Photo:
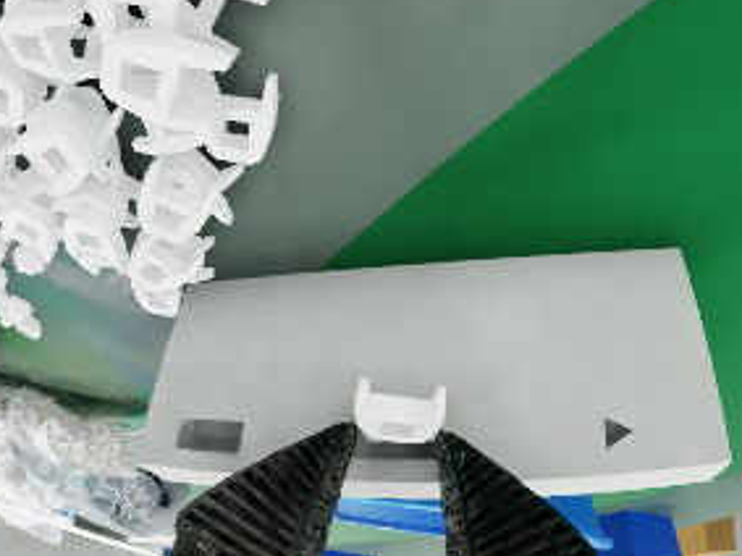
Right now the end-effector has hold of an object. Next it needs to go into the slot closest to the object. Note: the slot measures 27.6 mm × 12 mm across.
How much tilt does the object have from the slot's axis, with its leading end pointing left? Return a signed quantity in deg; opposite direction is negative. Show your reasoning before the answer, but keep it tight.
Leading end at (395, 431)
20 mm back along its center line: (399, 408)
If it were straight, that would be at (378, 404)
The difference has a component of 20.4 px right
At about 3.78 px/mm, that's 20.4 / 3.78 = 5.4 mm
Its rear end leans asin(5.4 / 20) = 16° that way, so its leading end points left
Final answer: 16
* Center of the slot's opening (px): (393, 441)
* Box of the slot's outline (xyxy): [349, 422, 438, 459]
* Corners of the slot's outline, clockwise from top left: (353, 423), (438, 422), (436, 459), (349, 459)
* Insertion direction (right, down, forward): [0.17, 0.56, 0.81]
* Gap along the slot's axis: 9.2 mm
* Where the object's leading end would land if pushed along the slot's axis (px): (402, 441)
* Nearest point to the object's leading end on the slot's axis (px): (386, 431)
